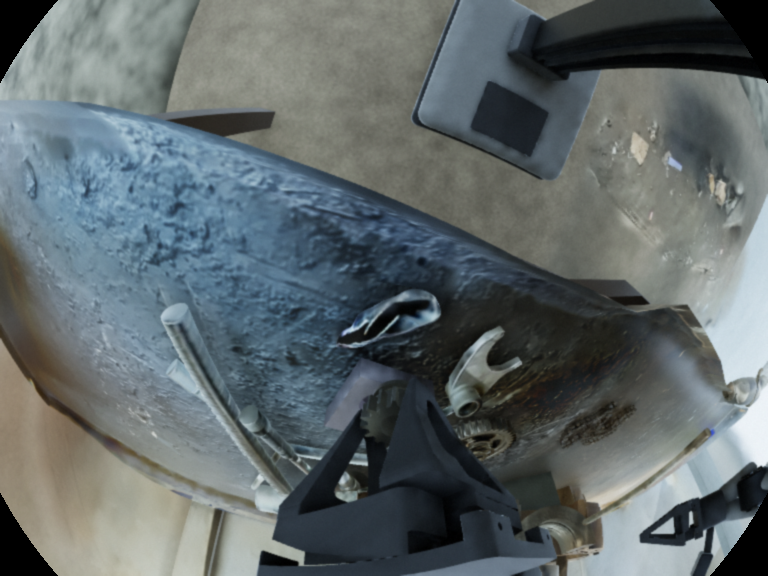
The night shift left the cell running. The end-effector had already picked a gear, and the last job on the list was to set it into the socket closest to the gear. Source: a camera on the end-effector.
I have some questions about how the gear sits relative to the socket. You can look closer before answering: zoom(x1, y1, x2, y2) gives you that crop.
zoom(320, 310, 470, 460)
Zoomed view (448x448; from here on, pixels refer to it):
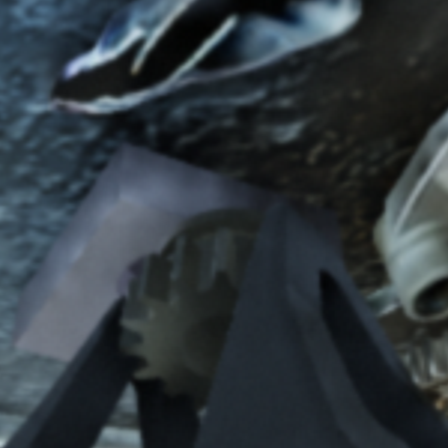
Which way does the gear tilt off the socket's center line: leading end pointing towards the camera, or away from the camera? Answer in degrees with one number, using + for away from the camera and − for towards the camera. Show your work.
If it were straight, the gear would be seen about 54° from end-on
It's seen about 43° from end-on
Its tail end leans 54 - 43 = 11° towards the camera, so its leading end points away from the camera
So: 11
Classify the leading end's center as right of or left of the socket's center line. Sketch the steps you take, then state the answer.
Leading end at (234, 266), socket at (187, 290)
Gap along the axis ≈ 9.9 mm
Pushed straight in, it lands at (232, 227)
Its miss has a component of 46.4 px right
Scale that way ≈ 4.79 px/mm
Offset = 46.4 / 4.79 = 9.7 mm
So: right
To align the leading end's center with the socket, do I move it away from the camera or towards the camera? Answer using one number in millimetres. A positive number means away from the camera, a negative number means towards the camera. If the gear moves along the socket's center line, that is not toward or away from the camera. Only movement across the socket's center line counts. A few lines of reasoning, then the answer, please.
Leading end at (234, 266), socket at (187, 290)
Gap along the axis ≈ 9.9 mm
Pushed straight in, it lands at (232, 227)
Its miss has a component of 61.1 px towards the camera
Scale that way ≈ 2.79 px/mm
Offset = 61.1 / 2.79 = 21.9 mm
So: 21.9
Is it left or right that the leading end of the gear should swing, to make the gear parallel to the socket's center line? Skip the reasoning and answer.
left
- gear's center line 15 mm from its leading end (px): (231, 321)
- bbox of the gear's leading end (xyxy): [156, 207, 311, 319]
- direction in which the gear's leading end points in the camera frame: [0.08, -0.37, 0.93]
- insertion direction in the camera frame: [0.00, -0.54, 0.84]
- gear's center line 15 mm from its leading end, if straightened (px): (237, 331)
